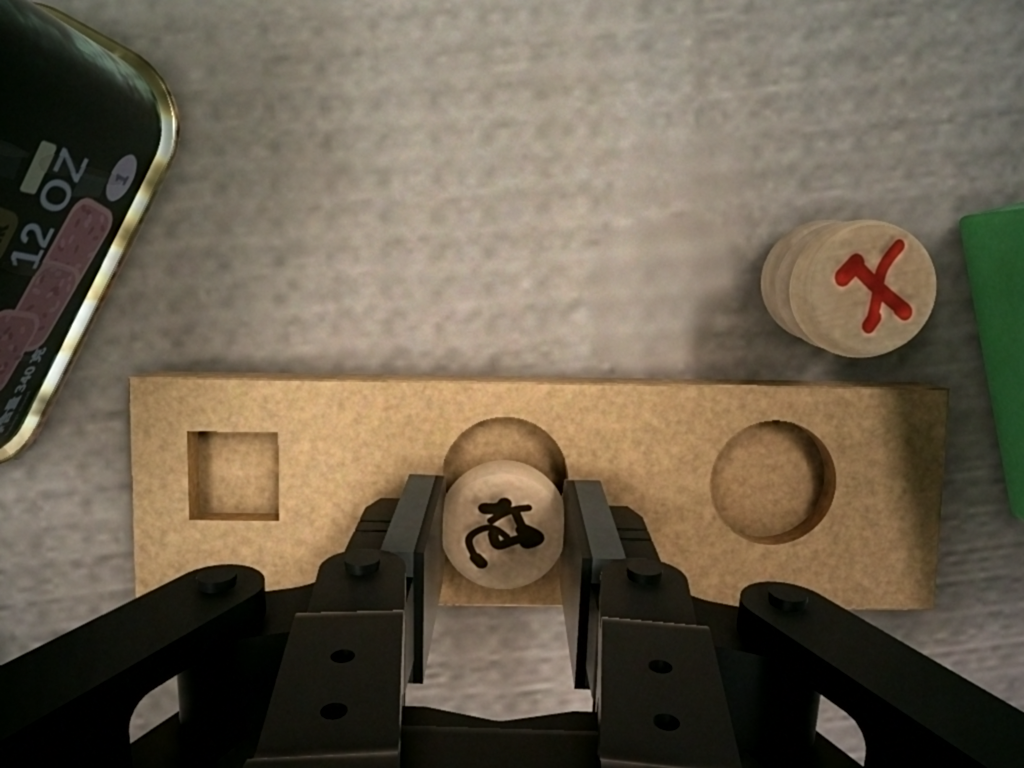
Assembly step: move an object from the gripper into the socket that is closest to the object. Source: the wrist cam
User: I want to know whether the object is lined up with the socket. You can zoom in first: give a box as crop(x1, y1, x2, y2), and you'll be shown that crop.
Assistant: crop(320, 270, 680, 630)
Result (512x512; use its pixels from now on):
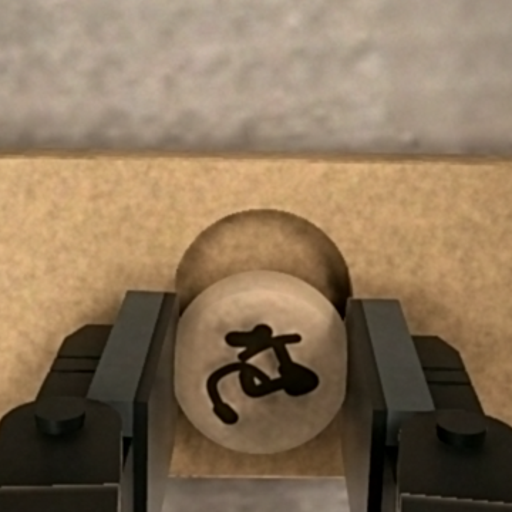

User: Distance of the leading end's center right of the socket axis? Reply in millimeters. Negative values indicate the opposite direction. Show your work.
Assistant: Leading end at [261, 346], socket at [262, 298]
Gap along the axis ≈ 1.7 mm
Pushed straight in, it lands at [260, 343]
Its miss has a component of 1.8 px left
Scale that way ≈ 7.05 px/mm
Offset = 1.8 / 7.05 = 0.3 mm
Answer: -0.3

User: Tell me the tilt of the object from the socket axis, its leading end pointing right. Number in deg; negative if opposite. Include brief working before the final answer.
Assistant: Leading end at [261, 346]
10 mm back along its center line: [260, 376]
If it were straight, that would be at [261, 366]
The difference has a component of 0.8 px left
At about 7.57 px/mm, that's 0.8 / 7.57 = 0.1 mm
Its tail end leans asin(0.1 / 10) = 1° that way, so its leading end points right
Answer: 1

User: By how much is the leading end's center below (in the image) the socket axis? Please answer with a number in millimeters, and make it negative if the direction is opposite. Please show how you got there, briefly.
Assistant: Leading end at [261, 346], socket at [262, 298]
Gap along the axis ≈ 1.7 mm
Pushed straight in, it lands at [260, 343]
Its miss has a component of 45.4 px down in the image
Scale that way ≈ 6.92 px/mm
Offset = 45.4 / 6.92 = 6.6 mm
Answer: 6.6

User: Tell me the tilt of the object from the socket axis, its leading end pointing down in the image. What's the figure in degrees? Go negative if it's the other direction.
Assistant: -8

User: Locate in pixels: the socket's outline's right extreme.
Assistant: [353, 298]

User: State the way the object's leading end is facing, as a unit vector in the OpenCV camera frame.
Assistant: [0.00, -0.24, 0.97]

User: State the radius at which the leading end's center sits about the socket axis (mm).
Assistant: 6.6 mm
